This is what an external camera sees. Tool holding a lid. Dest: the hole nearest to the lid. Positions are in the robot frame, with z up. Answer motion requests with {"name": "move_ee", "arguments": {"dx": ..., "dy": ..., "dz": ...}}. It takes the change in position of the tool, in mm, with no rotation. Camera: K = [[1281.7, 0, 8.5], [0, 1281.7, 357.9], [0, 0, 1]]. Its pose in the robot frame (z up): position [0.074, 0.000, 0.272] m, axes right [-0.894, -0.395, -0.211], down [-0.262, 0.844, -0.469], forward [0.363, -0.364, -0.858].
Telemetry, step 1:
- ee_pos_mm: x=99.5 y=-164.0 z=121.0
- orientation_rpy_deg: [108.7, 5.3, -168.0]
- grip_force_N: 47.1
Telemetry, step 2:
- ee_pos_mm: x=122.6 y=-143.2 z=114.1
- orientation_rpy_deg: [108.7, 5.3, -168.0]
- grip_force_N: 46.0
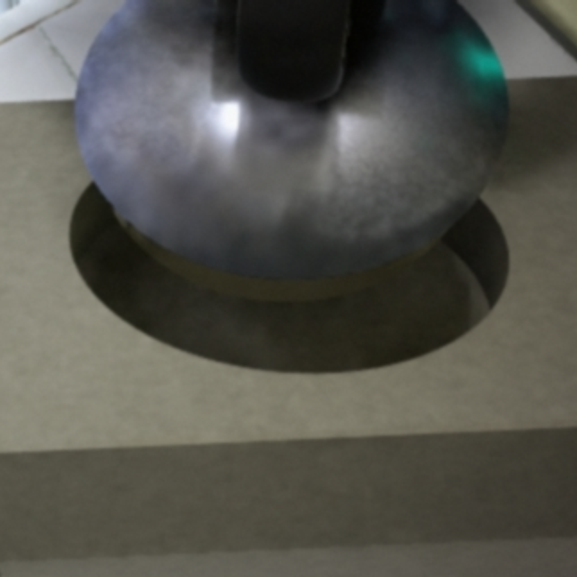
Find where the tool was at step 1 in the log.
x=99.5 y=-164.0 z=121.0
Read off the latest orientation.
[108.7, 5.3, -168.0]
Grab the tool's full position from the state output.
x=122.6 y=-143.2 z=114.1
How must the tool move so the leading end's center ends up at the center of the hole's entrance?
{"name": "move_ee", "arguments": {"dx": -4.4, "dy": 12.9, "dz": -9.0}}
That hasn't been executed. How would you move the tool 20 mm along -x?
{"name": "move_ee", "arguments": {"dx": -20.0, "dy": 0.0, "dz": 0.0}}
